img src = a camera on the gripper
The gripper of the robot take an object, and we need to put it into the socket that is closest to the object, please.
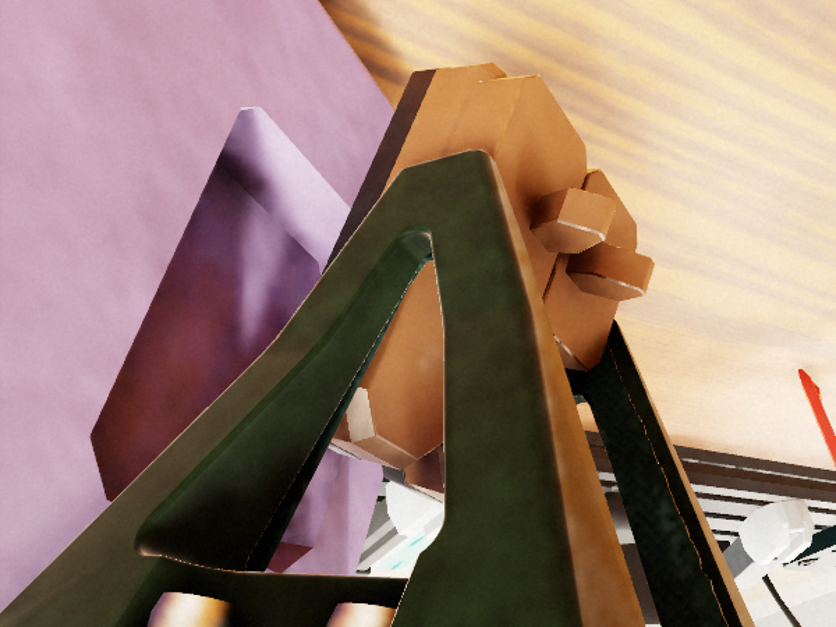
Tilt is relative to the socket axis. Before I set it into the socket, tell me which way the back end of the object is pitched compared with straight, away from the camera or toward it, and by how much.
Toward the camera by 8°

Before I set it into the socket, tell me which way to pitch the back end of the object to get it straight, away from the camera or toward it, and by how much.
Away from the camera by 8°

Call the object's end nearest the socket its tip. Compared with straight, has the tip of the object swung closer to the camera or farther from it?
farther

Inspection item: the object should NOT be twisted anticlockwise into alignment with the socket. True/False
True

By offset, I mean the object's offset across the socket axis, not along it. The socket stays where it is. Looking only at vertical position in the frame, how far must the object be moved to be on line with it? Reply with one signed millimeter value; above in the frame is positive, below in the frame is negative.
-9.0 mm

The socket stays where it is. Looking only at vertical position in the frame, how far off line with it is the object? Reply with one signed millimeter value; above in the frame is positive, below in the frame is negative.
+9.0 mm

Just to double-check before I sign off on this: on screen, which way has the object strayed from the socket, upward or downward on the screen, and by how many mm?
Upward, 9.0 mm

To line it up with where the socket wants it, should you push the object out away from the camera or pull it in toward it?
Pull in

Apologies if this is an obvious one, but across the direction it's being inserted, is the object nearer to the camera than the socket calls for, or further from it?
further

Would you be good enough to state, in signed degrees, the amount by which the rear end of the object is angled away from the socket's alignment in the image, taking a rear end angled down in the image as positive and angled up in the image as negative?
+6°

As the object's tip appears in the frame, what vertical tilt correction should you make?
Tip tilted down

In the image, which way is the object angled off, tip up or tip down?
Tip up
